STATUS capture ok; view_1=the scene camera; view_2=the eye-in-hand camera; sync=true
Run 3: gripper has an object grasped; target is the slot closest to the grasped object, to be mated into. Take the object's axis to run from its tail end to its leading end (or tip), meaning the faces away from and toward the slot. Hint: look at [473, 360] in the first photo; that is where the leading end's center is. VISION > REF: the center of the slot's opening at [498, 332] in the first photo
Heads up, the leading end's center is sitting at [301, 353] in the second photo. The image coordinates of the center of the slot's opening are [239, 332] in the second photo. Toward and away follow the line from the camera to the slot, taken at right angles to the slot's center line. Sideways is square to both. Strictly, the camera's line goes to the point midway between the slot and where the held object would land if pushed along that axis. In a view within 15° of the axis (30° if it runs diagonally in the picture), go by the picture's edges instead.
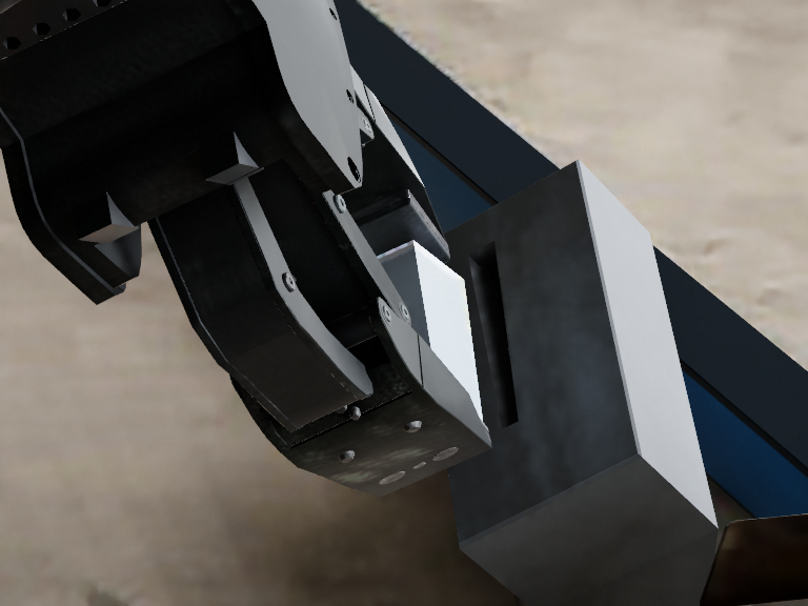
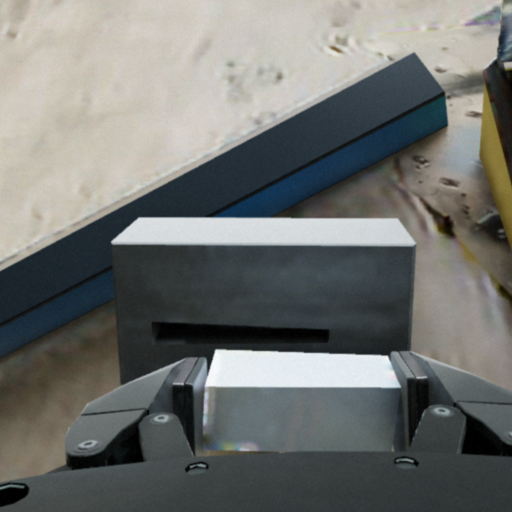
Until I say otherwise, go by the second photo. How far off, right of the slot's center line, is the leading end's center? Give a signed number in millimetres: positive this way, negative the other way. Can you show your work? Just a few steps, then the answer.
Leading end at [301, 353], slot at [239, 332]
Gap along the axis ≈ 14.5 mm
Pushed straight in, it lands at [300, 332]
Its miss has a component of 60.4 px right
Scale that way ≈ 3.33 px/mm
Offset = 60.4 / 3.33 = 18.1 mm
So: +18.1
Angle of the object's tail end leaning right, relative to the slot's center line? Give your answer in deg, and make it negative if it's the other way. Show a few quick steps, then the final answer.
Leading end at [301, 353]
10 mm back along its center line: [300, 370]
If it were straight, that would be at [301, 370]
The difference has a component of 0.5 px left
At about 3.86 px/mm, that's 0.5 / 3.86 = 0.1 mm
Its tail end leans asin(0.1 / 10) = 1° that way, so its leading end points right
So: -1
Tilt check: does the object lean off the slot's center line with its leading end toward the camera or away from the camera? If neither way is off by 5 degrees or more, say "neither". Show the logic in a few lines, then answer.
Leading end at [301, 353]
10 mm back along its center line: [300, 370]
If it were straight, that would be at [301, 370]
The difference has a component of 0.0 px away from the camera
At about 3.53 px/mm, that's 0.0 / 3.53 = 0.0 mm
Its tail end leans asin(0.0 / 10) = 0° that way
So: neither
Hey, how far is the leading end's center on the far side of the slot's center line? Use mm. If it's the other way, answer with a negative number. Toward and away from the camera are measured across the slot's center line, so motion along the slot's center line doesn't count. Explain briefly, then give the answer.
The second photo: leading end at [301, 353], slot at [239, 332]
The first photo: leading end at [473, 360], slot at [498, 332]
Let g be the gap along the axis, d the offset away from the second photo's camera, and s the offset to the right in the second photo
s ≈ 18.1 mm
In the second photo it looks 2.0 mm out along the axis: 0.41 g + 0.9 d - 0.11 s = 2.0
In the first photo it looks -0.3 mm out along the axis: 0.74 g + 0.37 d - 0.56 s = -0.3
Solving: g = 14.3 mm, d = -2.1 mm
So: -2.1
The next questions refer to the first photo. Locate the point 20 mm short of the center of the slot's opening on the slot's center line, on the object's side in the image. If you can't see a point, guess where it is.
[448, 286]
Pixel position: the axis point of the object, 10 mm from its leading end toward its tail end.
[447, 336]
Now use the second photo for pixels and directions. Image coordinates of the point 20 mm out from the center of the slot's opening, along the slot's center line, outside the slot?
[233, 362]
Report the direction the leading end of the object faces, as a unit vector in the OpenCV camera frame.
[0.05, -0.23, 0.97]
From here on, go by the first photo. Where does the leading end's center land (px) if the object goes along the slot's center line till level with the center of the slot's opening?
[510, 393]
